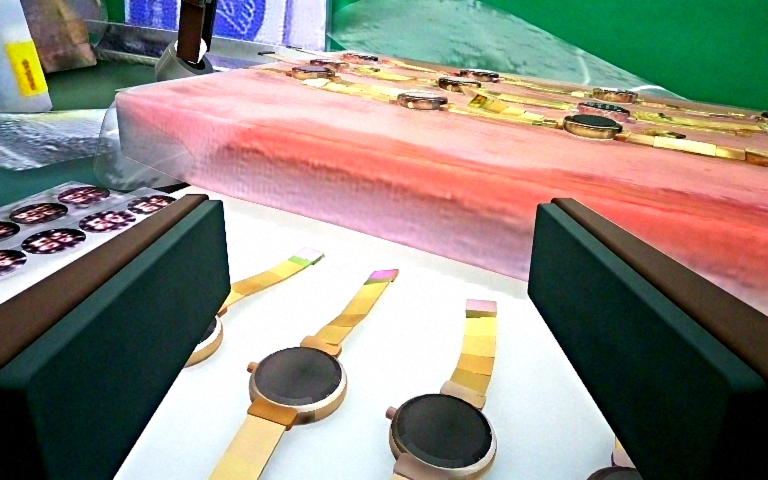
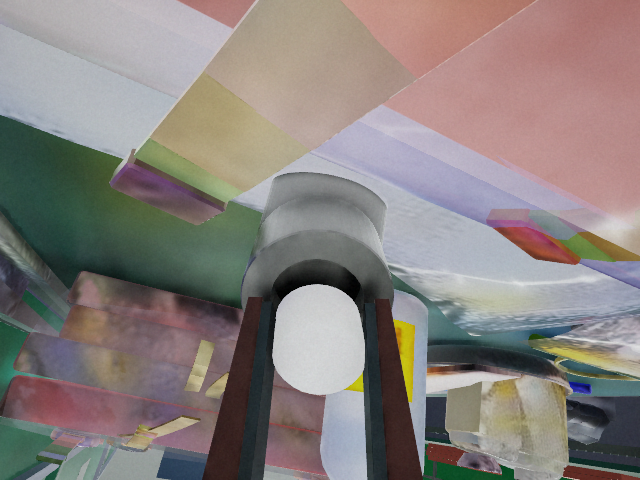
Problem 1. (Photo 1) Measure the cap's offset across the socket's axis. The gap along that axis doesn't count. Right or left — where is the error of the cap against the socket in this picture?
Left
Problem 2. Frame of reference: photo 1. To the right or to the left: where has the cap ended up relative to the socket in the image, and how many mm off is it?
To the left, 7 mm
